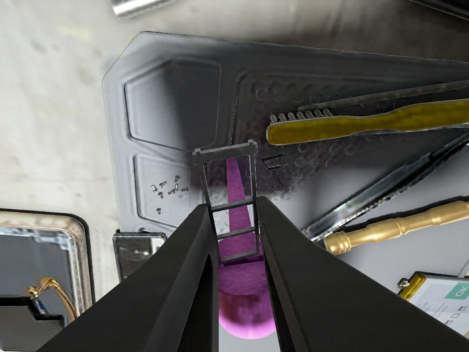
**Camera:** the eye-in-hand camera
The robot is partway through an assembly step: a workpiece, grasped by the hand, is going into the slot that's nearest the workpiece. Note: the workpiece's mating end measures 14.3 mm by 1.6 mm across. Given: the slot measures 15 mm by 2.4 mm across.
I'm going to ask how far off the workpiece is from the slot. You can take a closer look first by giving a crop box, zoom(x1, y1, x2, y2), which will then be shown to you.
zoom(140, 70, 360, 290)
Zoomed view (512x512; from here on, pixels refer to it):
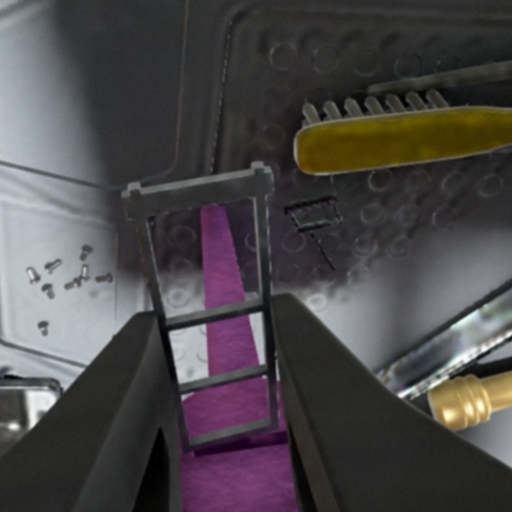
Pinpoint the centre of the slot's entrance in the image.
(244,443)
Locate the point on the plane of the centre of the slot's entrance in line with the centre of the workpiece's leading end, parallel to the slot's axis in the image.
(232,446)
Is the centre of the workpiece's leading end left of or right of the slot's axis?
Left
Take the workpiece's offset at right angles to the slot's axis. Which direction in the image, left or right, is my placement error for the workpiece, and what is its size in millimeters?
Left, 1.8 mm
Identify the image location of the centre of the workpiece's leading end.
(231,441)
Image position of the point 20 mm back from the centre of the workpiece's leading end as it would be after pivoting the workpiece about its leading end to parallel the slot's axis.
(213,332)
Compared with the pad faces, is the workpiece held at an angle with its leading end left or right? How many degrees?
1° left
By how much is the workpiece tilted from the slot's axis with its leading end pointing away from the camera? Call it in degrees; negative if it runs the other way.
0
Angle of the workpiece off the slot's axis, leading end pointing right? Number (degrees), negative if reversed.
-1
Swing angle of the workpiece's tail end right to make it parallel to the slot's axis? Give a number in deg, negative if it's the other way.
-1
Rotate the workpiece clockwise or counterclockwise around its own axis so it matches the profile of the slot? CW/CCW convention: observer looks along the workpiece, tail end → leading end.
Clockwise
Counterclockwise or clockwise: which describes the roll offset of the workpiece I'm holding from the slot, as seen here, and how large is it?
Counterclockwise, 5°.
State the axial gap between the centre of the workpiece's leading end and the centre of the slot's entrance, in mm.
1.1
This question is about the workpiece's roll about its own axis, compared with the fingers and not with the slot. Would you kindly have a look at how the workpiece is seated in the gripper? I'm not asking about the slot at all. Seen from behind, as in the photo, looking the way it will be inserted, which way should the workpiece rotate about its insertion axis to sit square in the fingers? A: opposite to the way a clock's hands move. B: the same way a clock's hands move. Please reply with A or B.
B
